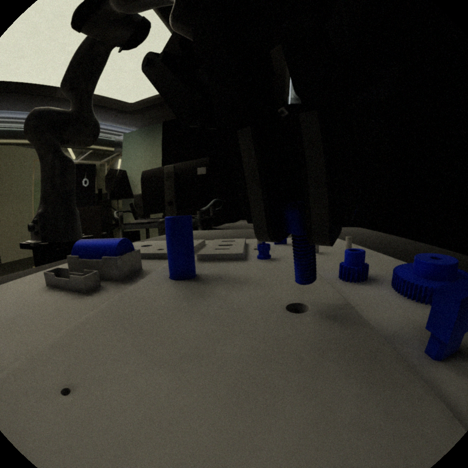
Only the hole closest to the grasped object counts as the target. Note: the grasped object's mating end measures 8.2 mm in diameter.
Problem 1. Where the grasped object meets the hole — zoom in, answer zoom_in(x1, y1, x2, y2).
zoom_in(210, 190, 370, 350)
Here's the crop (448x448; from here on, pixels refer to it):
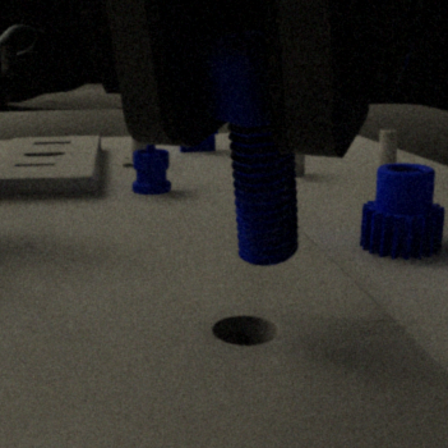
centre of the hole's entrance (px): (245, 329)
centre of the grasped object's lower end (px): (268, 249)
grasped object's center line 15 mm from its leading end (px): (262, 146)
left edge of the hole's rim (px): (213, 327)
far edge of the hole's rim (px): (247, 315)
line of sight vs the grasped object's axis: 58 degrees
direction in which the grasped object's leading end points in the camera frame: [0.19, 0.93, 0.30]
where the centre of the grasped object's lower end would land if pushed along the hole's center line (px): (264, 322)
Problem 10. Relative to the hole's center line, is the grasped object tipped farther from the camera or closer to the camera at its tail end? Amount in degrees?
14 degrees closer
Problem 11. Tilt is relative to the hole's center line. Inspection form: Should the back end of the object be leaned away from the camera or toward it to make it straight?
The back end should be leaned 14° away from the camera.
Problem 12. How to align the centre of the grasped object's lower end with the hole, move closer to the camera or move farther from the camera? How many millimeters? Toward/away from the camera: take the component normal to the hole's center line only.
2.5 mm closer
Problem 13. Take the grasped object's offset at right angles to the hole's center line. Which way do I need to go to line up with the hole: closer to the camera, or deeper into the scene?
Closer to the camera.
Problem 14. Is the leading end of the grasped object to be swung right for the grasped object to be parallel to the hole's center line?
no
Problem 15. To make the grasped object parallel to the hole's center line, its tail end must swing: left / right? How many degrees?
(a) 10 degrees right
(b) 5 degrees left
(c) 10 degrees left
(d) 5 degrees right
d
